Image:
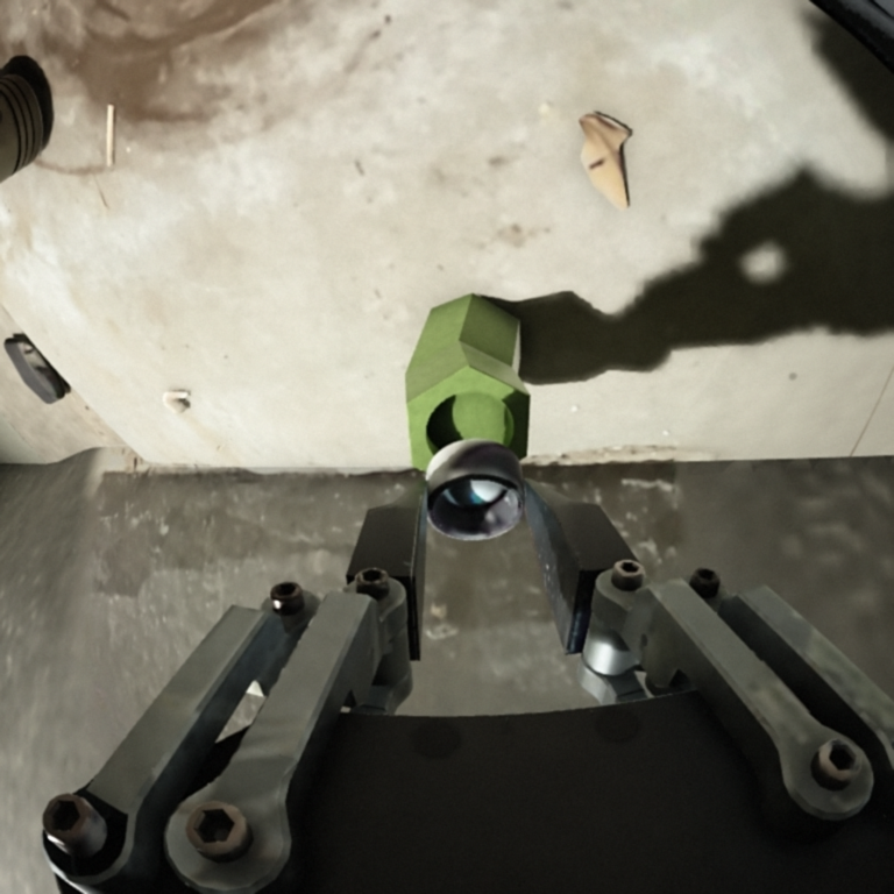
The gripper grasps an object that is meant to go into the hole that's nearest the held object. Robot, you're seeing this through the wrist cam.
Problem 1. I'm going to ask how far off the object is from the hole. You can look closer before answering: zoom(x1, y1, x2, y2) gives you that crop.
zoom(380, 320, 580, 520)
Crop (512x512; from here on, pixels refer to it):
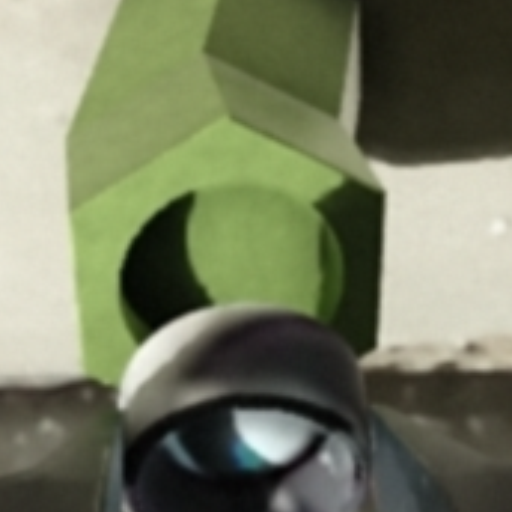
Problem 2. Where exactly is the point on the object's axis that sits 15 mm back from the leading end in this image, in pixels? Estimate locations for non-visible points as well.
(249, 484)
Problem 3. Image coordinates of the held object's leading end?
(241, 390)
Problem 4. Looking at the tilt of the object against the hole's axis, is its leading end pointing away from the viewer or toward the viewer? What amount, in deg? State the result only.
Toward, 10.4 degrees
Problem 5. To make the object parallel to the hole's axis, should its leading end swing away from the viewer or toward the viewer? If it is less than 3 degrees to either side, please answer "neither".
Away
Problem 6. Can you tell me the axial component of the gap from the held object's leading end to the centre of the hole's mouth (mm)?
18 mm
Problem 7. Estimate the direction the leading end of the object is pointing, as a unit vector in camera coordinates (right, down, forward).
[-0.01, -0.67, 0.74]
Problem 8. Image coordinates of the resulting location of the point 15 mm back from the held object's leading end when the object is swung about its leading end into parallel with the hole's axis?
(261, 463)
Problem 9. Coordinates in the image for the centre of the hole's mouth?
(232, 286)
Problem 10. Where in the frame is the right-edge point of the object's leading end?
(361, 368)
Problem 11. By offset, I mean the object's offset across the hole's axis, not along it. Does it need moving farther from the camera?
No.
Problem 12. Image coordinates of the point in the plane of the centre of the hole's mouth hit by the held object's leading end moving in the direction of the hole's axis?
(222, 320)
